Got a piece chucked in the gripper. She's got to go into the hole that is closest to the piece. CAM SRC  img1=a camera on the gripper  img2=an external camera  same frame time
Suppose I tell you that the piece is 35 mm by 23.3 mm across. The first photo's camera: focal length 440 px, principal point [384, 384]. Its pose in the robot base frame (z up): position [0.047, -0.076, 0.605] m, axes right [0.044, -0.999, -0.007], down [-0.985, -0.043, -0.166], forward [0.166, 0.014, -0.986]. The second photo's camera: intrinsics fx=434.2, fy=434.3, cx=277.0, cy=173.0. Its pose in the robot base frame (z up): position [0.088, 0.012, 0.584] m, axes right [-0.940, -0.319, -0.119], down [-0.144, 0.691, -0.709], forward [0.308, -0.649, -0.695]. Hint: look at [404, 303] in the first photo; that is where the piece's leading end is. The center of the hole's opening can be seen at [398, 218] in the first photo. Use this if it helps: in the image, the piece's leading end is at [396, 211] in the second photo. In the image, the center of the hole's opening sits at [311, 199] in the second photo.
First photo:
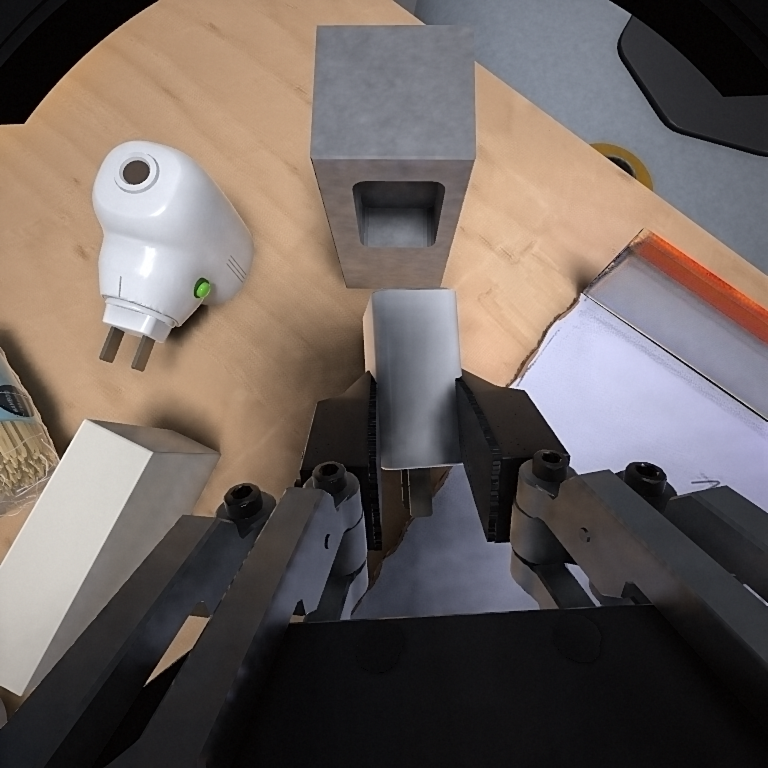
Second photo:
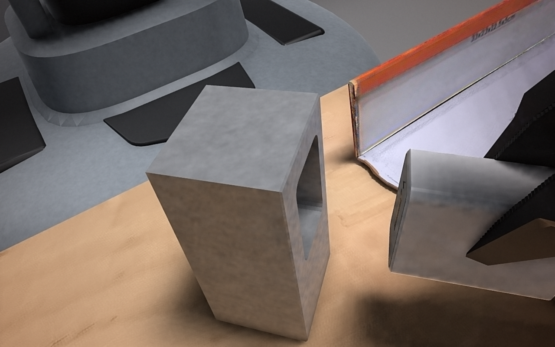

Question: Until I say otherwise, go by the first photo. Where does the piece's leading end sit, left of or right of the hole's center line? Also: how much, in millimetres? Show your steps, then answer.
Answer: Leading end at [404, 303], hole at [398, 218]
Gap along the axis ≈ 26.6 mm
Pushed straight in, it lands at [405, 222]
Its miss has a component of 7.5 px right
Scale that way ≈ 3.23 px/mm
Offset = 7.5 / 3.23 = 2.3 mm
Answer: right, 2.3 mm
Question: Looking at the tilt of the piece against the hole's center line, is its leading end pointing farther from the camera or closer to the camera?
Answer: closer
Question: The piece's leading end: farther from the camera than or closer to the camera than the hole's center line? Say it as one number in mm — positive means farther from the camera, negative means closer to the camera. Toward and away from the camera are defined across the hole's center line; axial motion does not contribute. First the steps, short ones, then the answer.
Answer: The first photo: leading end at [404, 303], hole at [398, 218]
The second photo: leading end at [396, 211], hole at [311, 199]
Let g be the gap along the axis, d the offset away from the first photo's camera, and s the offset to the right in the first photo
s ≈ 2.3 mm
In the first photo it looks 24.0 mm out along the axis: 0.86 g + 0.5 d = 24.0
In the second photo it looks -0.5 mm across the axis (down is positive): 0.63 d - 0.78 s = -0.5
Solving: g = 26.7 mm, d = 2.1 mm
Answer: 2.1
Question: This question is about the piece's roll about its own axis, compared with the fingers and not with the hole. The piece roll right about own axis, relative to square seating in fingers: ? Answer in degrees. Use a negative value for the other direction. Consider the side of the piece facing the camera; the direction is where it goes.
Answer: 8
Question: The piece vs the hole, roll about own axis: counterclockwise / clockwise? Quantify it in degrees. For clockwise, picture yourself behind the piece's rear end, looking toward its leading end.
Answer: clockwise, 8°
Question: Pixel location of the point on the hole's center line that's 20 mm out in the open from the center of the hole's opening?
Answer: [397, 280]
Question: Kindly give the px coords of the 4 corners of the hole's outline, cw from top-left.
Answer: [350, 180], [447, 181], [434, 247], [361, 247]
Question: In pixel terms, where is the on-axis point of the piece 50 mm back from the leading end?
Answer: [414, 470]
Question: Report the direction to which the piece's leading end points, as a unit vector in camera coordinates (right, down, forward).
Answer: [-0.06, -1.00, 0.08]
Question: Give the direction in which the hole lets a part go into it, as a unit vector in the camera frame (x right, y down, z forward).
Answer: [0.02, -0.99, 0.17]
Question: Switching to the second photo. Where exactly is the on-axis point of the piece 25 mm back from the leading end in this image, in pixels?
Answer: [482, 224]
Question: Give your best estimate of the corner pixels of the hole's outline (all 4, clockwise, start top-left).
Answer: [317, 129], [323, 207], [305, 265], [295, 189]
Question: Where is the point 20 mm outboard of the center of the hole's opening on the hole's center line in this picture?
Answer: [374, 209]
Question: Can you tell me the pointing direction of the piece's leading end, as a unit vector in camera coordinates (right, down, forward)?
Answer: [-0.97, -0.14, 0.18]
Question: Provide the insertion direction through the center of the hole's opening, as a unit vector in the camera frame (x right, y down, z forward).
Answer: [-0.95, -0.13, 0.29]
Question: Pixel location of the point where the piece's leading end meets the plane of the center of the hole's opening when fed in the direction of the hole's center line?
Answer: [313, 198]
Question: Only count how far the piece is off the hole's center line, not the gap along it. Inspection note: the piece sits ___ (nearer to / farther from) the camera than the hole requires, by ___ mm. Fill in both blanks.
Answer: Farther from, 3.1 mm
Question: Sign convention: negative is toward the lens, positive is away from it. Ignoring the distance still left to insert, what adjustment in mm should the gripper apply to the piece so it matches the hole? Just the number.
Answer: -3.1
